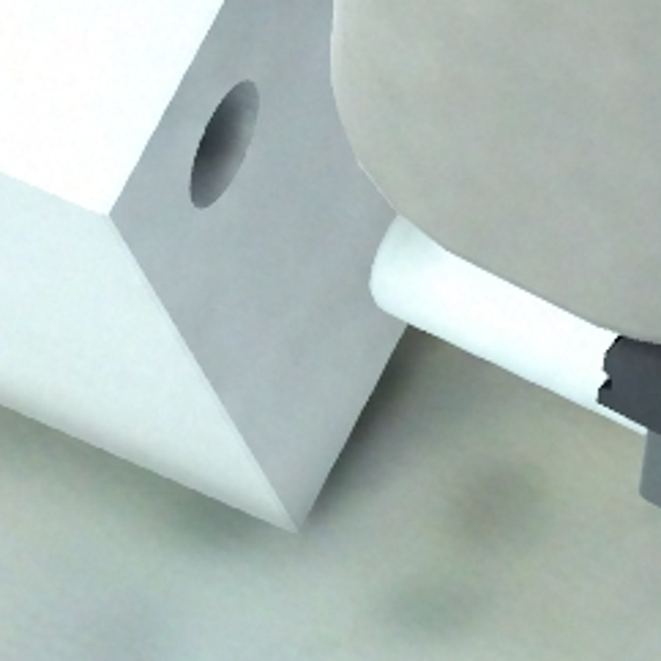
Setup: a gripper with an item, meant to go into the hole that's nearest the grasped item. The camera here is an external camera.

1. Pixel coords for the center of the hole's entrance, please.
[224, 144]
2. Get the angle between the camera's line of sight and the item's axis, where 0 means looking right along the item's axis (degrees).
71°
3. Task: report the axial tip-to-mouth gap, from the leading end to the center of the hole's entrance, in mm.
16 mm
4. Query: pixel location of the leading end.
[391, 250]
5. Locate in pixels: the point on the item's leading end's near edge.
[374, 243]
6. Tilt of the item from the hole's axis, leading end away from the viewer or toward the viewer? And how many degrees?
Away, 1°
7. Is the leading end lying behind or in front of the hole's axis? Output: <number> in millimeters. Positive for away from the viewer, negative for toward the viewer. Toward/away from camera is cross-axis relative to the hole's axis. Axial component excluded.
+4
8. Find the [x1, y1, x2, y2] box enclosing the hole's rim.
[189, 79, 258, 209]
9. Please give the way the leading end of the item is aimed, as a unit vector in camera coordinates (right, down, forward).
[-0.87, -0.37, 0.33]
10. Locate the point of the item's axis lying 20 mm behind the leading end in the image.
[596, 338]
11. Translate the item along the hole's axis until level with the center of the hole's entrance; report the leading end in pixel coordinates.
[226, 181]
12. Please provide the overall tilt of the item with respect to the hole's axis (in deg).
1°
